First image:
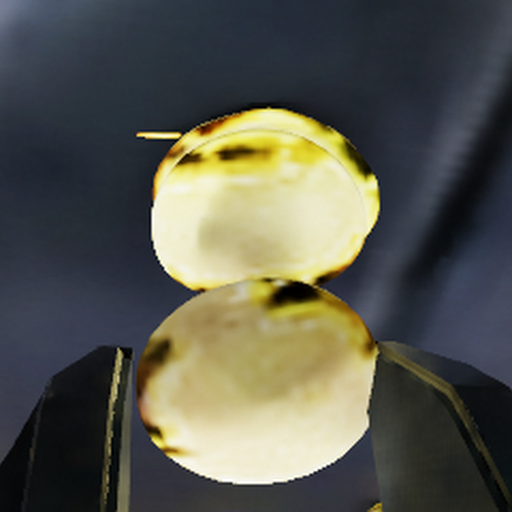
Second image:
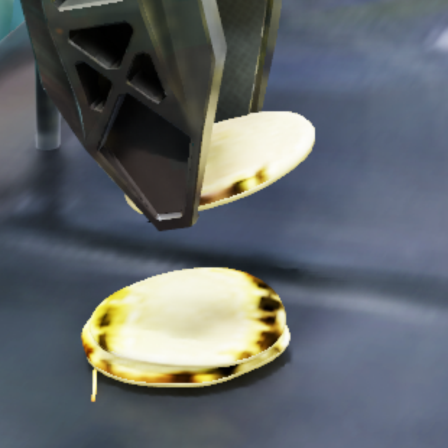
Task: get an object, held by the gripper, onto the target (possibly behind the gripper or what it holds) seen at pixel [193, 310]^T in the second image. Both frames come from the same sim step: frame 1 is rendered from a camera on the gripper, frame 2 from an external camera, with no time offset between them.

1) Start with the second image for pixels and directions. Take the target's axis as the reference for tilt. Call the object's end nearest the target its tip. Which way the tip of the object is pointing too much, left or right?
It points too much to the right.

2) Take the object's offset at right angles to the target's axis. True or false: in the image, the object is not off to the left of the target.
True

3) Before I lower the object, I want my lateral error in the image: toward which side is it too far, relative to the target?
The right.

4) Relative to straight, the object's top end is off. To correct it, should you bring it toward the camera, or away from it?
toward

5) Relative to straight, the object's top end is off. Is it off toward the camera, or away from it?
away

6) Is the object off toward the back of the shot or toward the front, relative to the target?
Toward the front

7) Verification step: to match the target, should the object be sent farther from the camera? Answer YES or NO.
YES
